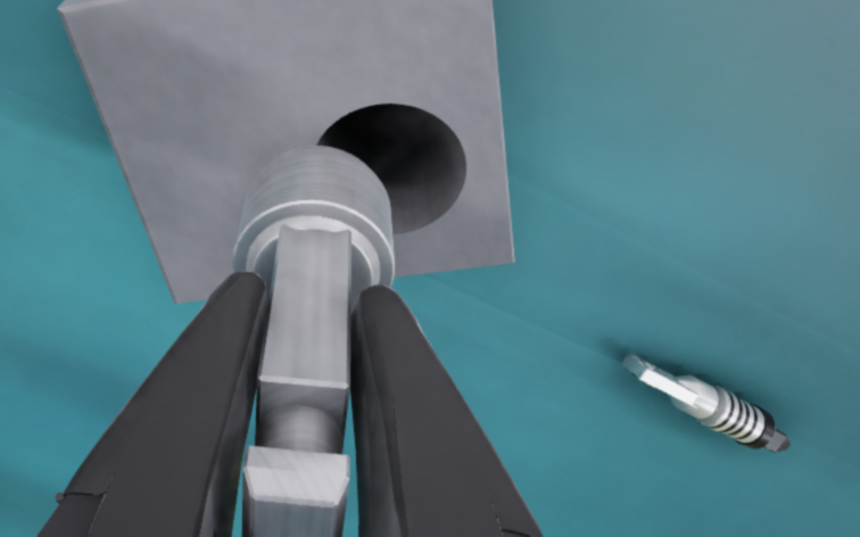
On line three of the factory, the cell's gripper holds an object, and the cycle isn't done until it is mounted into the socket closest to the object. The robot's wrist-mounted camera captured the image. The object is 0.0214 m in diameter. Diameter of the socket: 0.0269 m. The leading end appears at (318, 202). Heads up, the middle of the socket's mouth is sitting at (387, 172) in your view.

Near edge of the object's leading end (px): (316, 142)
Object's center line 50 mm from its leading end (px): (295, 489)
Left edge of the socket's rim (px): (309, 172)
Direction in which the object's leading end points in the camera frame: [0.08, -0.50, 0.86]
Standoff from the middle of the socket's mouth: 18.5 mm
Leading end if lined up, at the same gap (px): (391, 237)
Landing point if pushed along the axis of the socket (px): (322, 140)
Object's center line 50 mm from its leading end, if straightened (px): (296, 502)
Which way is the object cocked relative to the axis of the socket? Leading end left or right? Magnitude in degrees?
0 deg
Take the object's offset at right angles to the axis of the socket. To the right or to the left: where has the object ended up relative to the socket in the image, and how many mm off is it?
To the left, 11.1 mm
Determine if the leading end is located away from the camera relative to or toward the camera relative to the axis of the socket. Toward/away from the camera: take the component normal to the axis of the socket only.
Toward
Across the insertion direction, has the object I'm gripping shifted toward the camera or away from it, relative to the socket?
It has shifted toward the camera.
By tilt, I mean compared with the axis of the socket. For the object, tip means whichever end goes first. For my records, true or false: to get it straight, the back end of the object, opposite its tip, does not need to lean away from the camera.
False
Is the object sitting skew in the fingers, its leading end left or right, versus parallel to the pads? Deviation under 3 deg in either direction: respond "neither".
neither
